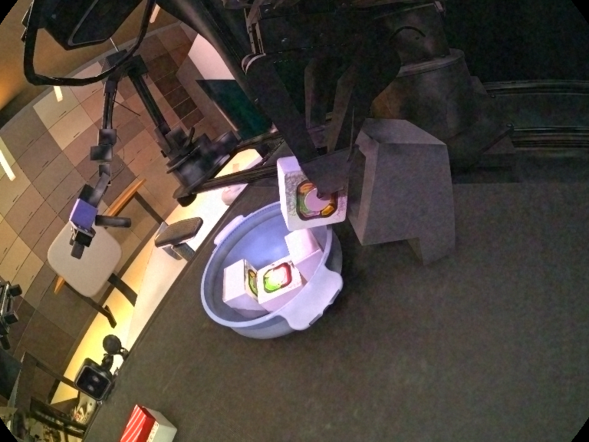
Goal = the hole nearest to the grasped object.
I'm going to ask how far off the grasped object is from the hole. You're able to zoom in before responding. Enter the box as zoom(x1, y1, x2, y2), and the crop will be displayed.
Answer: zoom(260, 100, 410, 250)
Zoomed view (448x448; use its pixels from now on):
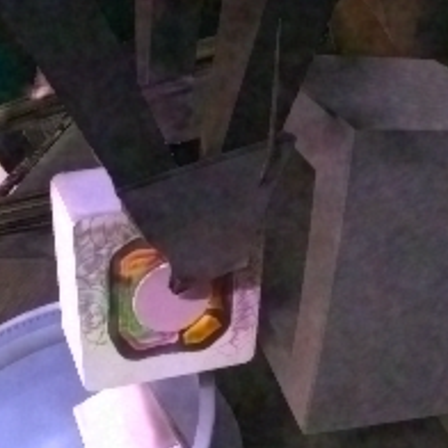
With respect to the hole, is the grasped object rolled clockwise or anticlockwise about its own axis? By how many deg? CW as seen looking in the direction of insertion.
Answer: anticlockwise, 1°
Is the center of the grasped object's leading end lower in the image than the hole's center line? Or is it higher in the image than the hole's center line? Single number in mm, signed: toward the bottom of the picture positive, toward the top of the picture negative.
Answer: 2.6
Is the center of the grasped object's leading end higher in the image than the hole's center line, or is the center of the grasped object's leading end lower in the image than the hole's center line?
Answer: lower
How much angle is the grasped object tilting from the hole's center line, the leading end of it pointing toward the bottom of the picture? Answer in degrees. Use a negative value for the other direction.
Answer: -4
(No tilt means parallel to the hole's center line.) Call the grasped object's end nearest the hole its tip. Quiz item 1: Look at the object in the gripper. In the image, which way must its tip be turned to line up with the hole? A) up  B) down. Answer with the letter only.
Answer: B
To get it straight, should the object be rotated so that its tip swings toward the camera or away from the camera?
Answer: Toward the camera
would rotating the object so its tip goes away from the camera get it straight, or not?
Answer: no
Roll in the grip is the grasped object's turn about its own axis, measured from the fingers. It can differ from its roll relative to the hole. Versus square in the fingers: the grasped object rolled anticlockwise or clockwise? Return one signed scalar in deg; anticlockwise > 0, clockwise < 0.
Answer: 4
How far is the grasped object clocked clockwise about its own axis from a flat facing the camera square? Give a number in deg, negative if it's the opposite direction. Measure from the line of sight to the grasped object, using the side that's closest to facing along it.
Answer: 32
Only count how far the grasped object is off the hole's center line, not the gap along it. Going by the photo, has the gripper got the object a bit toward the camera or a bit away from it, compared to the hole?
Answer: A bit away from the camera, 10.5 mm.
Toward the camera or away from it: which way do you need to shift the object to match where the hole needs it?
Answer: Toward
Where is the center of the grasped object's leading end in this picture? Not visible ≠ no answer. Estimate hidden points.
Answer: (240, 257)
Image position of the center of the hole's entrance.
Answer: (282, 241)
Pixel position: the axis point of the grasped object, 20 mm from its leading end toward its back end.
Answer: (148, 271)
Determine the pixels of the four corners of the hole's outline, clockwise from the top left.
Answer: (270, 122), (317, 171), (291, 361), (255, 294)
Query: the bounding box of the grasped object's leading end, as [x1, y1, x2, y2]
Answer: [217, 153, 268, 360]
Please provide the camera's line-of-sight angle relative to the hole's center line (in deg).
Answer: 71°
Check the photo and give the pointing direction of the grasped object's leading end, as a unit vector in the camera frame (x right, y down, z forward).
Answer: [0.97, -0.18, 0.16]
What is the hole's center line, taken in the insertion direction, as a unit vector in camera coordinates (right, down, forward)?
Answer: [0.99, -0.11, 0.08]
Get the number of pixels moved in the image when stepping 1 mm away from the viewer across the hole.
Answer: 1.7
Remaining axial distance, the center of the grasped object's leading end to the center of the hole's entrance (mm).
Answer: 6.1 mm
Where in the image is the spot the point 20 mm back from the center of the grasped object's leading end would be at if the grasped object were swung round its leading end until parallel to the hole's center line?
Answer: (146, 265)
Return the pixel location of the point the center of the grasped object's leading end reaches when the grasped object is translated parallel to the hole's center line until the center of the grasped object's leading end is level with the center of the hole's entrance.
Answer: (267, 255)
